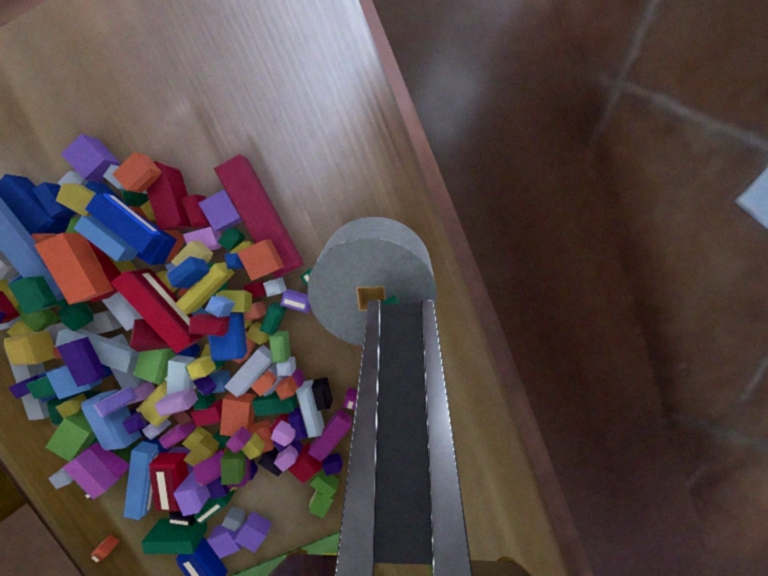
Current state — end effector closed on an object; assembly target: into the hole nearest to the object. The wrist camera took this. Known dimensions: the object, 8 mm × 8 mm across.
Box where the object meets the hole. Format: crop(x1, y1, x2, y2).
crop(330, 250, 440, 360)
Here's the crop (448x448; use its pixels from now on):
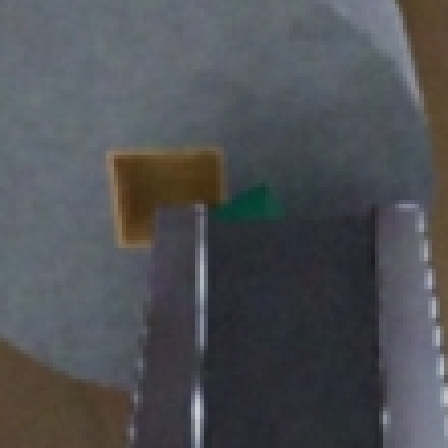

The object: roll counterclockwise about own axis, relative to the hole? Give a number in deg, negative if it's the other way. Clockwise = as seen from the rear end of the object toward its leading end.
28

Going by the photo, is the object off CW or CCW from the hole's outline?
It's off 28° CCW.

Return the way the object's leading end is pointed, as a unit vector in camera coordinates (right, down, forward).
[0.03, -0.50, 0.87]

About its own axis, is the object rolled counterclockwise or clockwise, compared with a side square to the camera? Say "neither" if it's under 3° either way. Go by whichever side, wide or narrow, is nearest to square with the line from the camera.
counterclockwise

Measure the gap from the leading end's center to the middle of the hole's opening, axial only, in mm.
2 mm

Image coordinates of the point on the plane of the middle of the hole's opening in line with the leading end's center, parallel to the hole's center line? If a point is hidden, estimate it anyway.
(251, 215)

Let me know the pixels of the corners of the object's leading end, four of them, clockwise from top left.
(197, 215), (264, 182), (303, 238), (237, 270)

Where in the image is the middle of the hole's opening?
(169, 198)

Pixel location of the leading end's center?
(250, 227)

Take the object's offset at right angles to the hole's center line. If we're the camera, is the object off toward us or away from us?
away from us
